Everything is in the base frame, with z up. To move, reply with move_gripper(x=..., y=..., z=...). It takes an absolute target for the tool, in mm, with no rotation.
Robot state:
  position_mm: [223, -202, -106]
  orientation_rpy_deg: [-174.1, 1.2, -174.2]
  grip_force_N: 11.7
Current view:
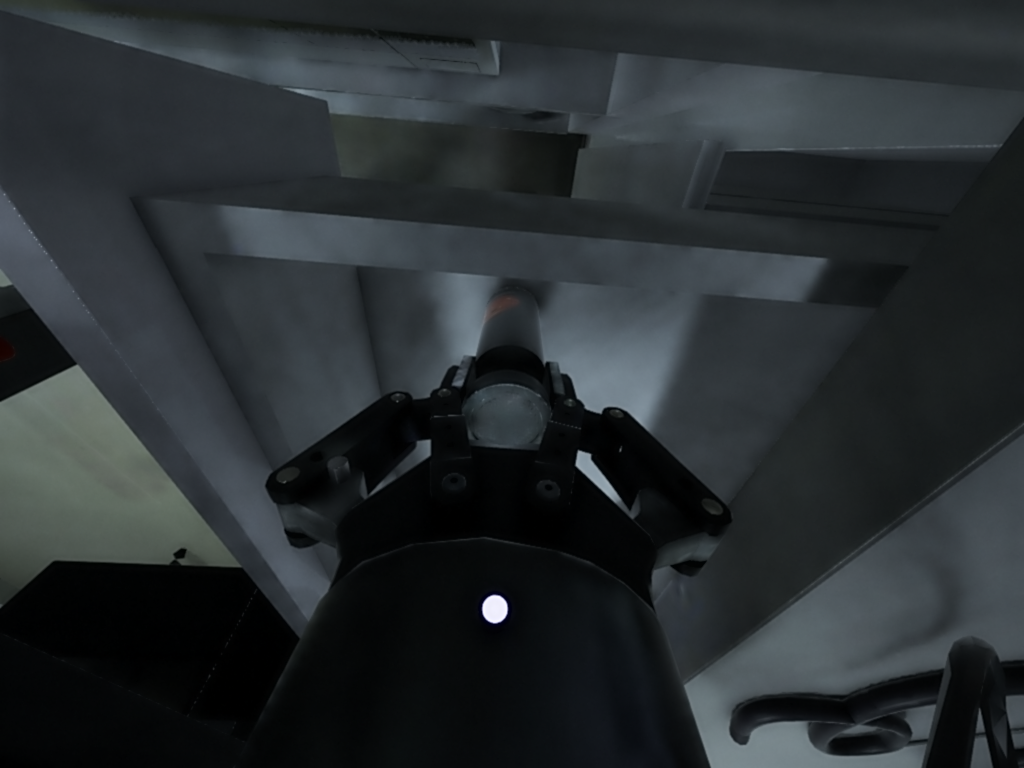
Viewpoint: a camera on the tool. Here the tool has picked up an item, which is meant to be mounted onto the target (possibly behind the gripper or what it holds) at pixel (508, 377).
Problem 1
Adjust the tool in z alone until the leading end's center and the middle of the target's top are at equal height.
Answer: move_gripper(x=223, y=-202, z=-134)
